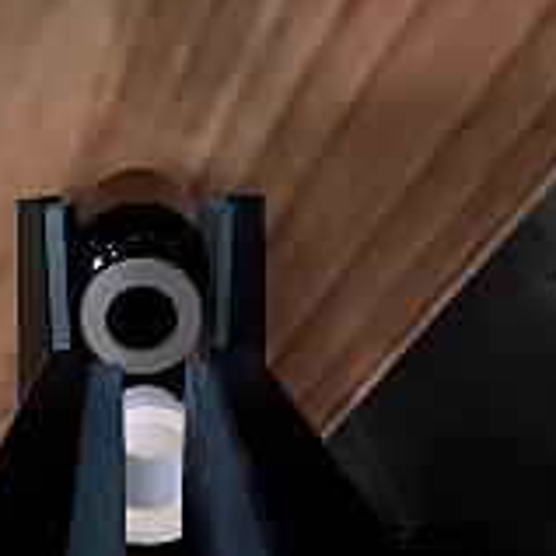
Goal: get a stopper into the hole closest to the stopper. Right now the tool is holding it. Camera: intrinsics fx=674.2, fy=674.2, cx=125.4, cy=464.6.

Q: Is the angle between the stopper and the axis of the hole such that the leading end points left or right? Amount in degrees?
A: left, 1 degree

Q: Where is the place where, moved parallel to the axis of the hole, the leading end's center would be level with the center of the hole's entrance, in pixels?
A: (139, 320)

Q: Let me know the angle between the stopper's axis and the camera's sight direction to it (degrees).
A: 28 degrees

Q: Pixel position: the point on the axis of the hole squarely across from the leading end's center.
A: (146, 424)

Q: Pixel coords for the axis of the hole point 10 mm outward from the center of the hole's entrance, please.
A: (143, 350)

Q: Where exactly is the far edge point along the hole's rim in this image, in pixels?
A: (143, 353)

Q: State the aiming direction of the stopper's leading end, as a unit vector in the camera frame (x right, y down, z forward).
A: [-0.01, -0.52, 0.85]

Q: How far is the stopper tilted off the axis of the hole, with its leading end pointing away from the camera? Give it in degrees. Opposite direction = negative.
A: 4

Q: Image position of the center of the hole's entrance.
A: (142, 321)

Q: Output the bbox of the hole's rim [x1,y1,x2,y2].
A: [106, 286, 177, 353]

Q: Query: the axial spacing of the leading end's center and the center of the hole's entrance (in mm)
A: 29.7 mm

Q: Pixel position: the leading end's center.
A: (144, 423)
